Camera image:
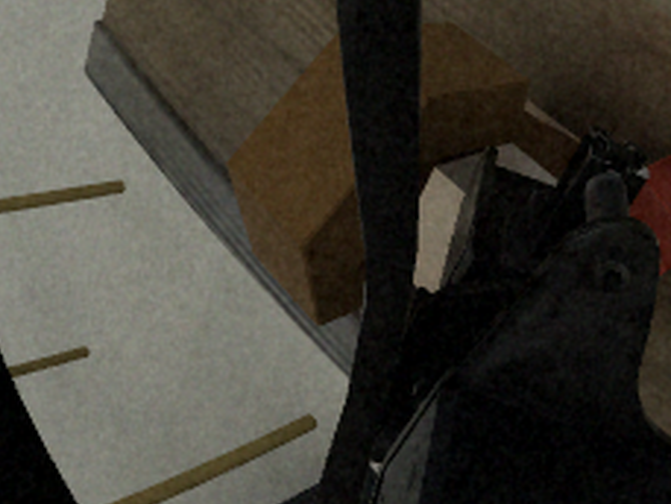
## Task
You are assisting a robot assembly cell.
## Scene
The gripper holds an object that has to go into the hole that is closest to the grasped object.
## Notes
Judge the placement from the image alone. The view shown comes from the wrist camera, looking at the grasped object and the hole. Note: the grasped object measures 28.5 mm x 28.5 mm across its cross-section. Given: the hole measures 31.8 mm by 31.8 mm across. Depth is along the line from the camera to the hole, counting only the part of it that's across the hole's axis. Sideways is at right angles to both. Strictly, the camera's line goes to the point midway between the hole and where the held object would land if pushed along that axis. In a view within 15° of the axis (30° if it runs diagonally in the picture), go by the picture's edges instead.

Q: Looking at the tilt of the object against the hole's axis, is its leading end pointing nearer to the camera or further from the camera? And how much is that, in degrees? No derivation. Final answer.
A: 1° further
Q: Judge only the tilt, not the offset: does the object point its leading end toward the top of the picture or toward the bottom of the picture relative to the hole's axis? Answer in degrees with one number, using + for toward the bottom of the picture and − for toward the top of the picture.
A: -1
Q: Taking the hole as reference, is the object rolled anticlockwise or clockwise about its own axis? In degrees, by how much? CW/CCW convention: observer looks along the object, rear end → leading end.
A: 3° anticlockwise
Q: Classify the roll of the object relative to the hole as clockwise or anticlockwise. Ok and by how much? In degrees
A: 3° anticlockwise
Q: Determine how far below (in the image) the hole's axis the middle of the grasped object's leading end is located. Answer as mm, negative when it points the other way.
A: -5.5
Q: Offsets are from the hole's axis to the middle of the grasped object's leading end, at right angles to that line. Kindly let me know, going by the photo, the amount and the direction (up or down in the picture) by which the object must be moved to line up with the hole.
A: Down, 5.5 mm
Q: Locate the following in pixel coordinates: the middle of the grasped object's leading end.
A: (451, 200)
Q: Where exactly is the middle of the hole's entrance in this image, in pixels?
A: (424, 207)
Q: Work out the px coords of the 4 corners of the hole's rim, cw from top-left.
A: (406, 167), (490, 144), (439, 239), (355, 272)
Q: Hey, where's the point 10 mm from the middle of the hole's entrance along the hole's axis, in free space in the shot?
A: (454, 234)
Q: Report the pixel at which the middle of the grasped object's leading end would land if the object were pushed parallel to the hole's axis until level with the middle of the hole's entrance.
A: (437, 187)
